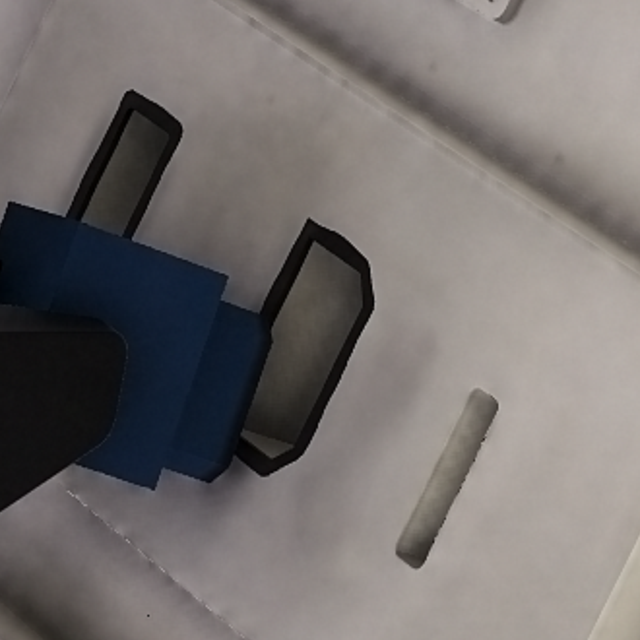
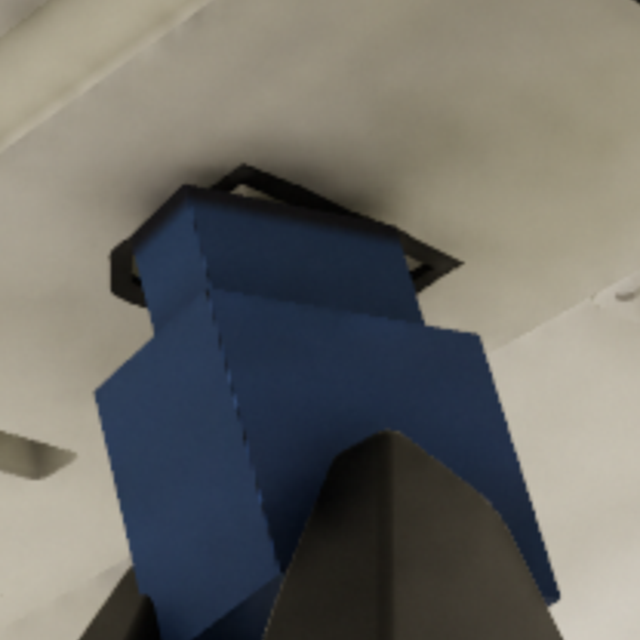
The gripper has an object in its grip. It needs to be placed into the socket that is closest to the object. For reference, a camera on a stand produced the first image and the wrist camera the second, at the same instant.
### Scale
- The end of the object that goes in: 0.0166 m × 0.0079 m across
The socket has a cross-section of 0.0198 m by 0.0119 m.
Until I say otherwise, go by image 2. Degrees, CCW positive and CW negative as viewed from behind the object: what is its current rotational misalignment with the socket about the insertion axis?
12°
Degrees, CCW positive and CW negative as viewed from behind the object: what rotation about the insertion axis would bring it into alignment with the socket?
-12°
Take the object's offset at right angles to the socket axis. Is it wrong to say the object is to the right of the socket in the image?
Yes
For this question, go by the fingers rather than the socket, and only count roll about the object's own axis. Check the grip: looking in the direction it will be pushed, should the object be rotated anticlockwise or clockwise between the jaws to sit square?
It should be rotated clockwise between the jaws.
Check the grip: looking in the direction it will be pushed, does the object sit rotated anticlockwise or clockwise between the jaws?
It sits rotated anticlockwise between the jaws.
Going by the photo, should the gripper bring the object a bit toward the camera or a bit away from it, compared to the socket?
A bit away from the camera, 7.9 mm.
